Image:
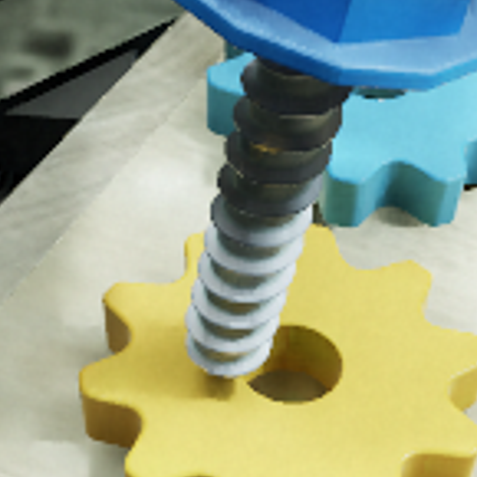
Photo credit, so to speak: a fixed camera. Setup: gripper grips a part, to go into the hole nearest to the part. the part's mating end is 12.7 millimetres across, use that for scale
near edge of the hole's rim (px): (289, 403)

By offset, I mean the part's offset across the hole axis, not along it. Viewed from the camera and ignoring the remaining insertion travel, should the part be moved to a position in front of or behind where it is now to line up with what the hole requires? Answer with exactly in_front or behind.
behind

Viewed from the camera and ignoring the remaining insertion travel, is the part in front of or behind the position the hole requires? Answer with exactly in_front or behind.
in_front

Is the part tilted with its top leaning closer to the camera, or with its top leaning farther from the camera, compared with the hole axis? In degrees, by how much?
farther, 5°

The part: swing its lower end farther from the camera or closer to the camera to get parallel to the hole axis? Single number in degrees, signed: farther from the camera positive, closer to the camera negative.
5
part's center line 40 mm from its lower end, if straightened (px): (229, 62)
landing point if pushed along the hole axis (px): (223, 371)
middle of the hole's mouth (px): (290, 362)
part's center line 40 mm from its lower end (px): (304, 54)
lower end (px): (223, 349)
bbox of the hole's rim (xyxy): [238, 324, 342, 403]
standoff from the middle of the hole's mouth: 0.0041 m
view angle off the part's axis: 48°
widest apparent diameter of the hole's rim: 103 px
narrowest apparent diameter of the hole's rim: 78 px
